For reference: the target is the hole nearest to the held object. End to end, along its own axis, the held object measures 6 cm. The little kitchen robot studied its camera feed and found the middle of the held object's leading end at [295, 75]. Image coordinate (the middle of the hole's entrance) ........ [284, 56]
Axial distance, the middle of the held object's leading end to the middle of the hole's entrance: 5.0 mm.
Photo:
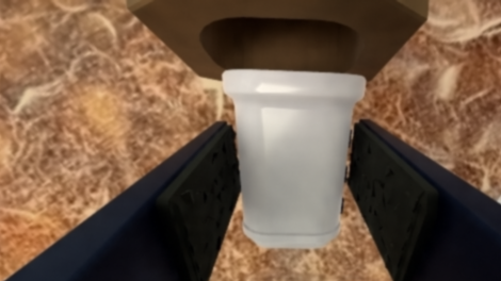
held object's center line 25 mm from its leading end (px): [293, 152]
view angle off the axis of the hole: 67 degrees
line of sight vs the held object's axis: 87 degrees
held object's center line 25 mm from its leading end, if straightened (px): [294, 154]
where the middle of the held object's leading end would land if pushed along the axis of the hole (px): [295, 59]
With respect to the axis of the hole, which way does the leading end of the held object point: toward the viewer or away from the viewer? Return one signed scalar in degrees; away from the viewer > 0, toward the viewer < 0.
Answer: -16
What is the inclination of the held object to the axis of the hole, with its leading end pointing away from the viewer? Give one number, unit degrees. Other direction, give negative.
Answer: -16
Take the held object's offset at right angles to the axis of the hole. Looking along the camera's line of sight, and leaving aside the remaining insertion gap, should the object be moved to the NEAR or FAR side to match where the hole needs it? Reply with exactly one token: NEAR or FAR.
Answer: NEAR
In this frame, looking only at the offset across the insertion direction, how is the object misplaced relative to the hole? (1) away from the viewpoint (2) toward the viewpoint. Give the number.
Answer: 1
